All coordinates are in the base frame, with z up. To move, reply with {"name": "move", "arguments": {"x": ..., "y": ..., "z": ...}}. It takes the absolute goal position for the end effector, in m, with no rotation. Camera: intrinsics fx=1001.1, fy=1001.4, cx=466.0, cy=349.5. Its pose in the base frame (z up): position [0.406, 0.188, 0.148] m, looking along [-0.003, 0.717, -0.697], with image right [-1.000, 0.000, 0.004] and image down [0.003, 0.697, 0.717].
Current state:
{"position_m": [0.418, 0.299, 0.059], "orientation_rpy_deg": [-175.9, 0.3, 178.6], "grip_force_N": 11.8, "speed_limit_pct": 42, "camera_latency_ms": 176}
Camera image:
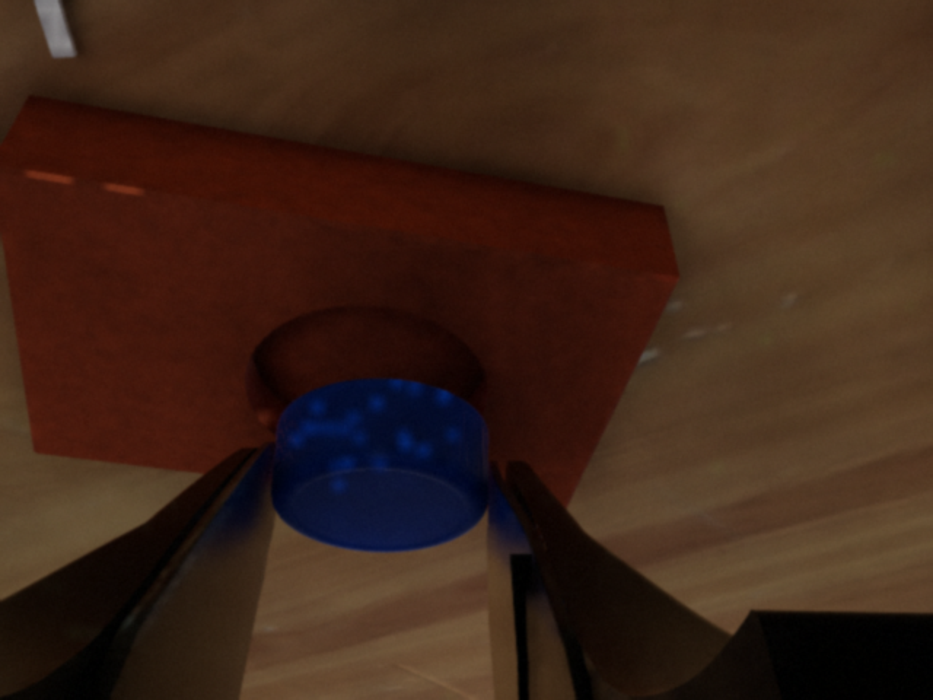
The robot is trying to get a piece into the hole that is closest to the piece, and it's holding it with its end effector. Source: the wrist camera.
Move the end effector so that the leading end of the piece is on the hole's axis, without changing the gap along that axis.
{"name": "move", "arguments": {"x": 0.421, "y": 0.299, "z": 0.059}}
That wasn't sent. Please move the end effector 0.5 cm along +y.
{"name": "move", "arguments": {"x": 0.418, "y": 0.304, "z": 0.059}}
